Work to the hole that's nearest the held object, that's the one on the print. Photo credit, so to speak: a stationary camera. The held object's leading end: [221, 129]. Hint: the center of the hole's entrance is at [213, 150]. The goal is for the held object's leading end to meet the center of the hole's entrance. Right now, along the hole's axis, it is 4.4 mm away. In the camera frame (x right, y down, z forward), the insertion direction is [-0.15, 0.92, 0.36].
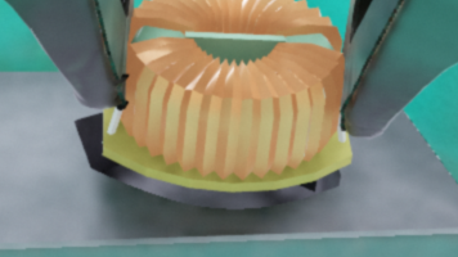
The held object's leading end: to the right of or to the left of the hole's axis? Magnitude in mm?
1 mm right
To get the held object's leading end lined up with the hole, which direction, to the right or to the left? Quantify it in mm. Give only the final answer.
1 mm left
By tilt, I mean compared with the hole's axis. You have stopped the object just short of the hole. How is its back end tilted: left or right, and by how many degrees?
Left, 2°
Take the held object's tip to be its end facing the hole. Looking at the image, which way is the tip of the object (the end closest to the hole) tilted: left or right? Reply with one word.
right
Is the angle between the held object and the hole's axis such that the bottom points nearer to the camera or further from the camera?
Further
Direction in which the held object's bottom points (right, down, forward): [-0.12, 0.86, 0.50]
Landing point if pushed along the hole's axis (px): [217, 158]
